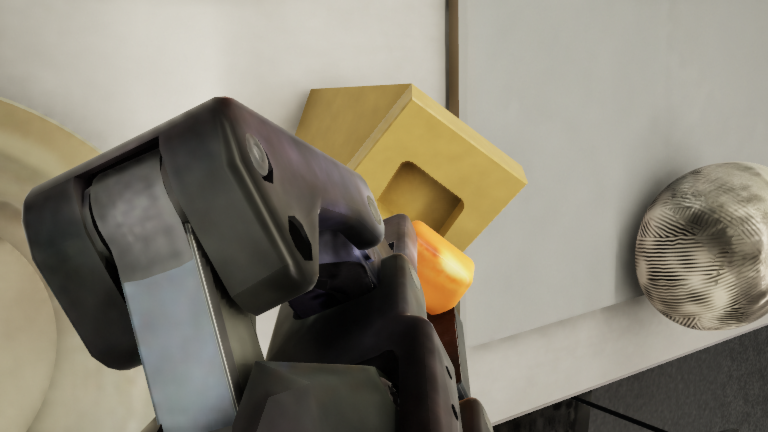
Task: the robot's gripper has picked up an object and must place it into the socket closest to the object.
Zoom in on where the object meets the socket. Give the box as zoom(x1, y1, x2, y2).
zoom(300, 130, 500, 330)
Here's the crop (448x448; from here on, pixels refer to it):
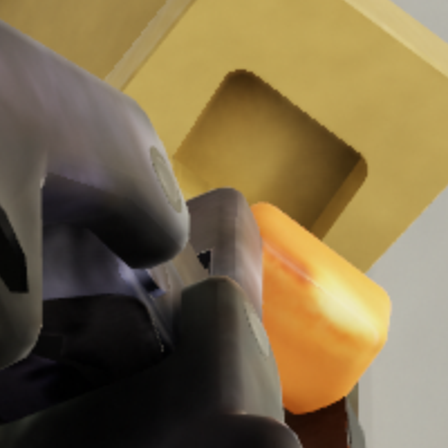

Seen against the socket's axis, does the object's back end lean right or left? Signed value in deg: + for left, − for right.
4

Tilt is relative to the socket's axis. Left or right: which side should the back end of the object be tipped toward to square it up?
Right

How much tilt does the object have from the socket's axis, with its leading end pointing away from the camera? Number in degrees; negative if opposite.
2
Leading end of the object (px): (293, 288)
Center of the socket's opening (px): (269, 168)
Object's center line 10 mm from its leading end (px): (289, 330)
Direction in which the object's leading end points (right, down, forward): [0.11, -0.43, 0.90]
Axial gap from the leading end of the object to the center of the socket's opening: 32.6 mm
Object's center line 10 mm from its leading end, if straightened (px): (296, 332)
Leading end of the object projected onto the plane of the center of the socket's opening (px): (286, 168)
